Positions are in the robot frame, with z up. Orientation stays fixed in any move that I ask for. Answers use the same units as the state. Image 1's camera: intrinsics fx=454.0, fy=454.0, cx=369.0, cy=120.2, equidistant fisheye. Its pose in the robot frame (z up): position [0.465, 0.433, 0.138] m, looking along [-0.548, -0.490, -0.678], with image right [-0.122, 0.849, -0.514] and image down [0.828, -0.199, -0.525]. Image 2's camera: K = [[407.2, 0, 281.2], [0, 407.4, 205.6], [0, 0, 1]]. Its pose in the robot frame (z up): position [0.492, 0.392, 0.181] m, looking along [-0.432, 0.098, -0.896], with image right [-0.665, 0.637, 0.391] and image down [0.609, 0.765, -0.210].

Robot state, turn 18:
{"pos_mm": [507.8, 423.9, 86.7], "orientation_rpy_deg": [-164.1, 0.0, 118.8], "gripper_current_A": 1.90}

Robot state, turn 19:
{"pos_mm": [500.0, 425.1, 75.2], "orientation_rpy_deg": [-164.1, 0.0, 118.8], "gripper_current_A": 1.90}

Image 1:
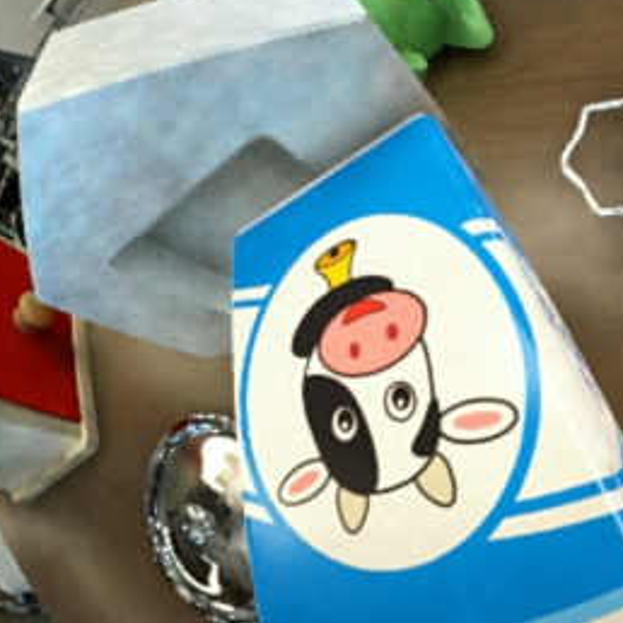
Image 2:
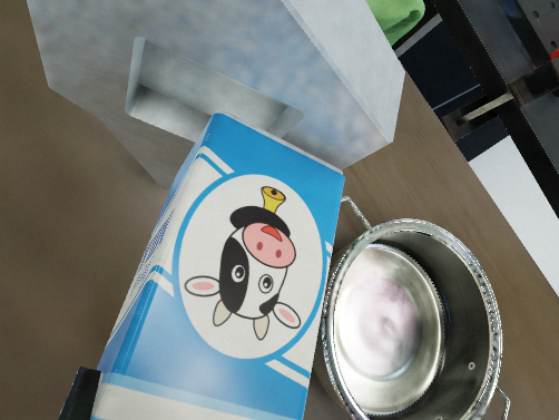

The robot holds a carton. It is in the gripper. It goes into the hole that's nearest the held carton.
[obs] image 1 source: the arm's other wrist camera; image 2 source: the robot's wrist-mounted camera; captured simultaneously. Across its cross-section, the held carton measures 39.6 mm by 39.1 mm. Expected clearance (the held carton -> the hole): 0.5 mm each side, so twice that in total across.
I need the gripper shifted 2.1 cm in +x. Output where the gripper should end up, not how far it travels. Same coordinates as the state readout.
[521.0, 425.1, 75.2]

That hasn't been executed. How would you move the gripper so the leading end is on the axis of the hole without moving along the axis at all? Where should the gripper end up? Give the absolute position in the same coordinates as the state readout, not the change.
[510.4, 407.8, 86.4]
